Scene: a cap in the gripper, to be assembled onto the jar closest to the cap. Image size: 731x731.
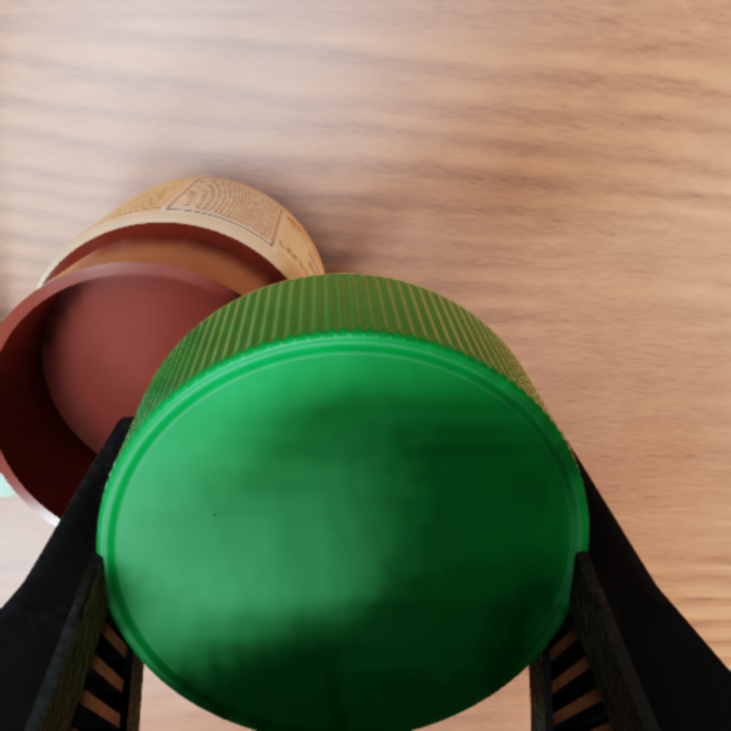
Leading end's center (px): (342, 470)
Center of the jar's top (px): (150, 422)
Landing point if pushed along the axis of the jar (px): (340, 433)
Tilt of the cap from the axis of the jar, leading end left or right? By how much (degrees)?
0°
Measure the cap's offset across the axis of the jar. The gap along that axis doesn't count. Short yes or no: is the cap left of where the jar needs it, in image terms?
No
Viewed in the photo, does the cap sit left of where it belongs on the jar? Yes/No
No
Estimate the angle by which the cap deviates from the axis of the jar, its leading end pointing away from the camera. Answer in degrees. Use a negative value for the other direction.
0
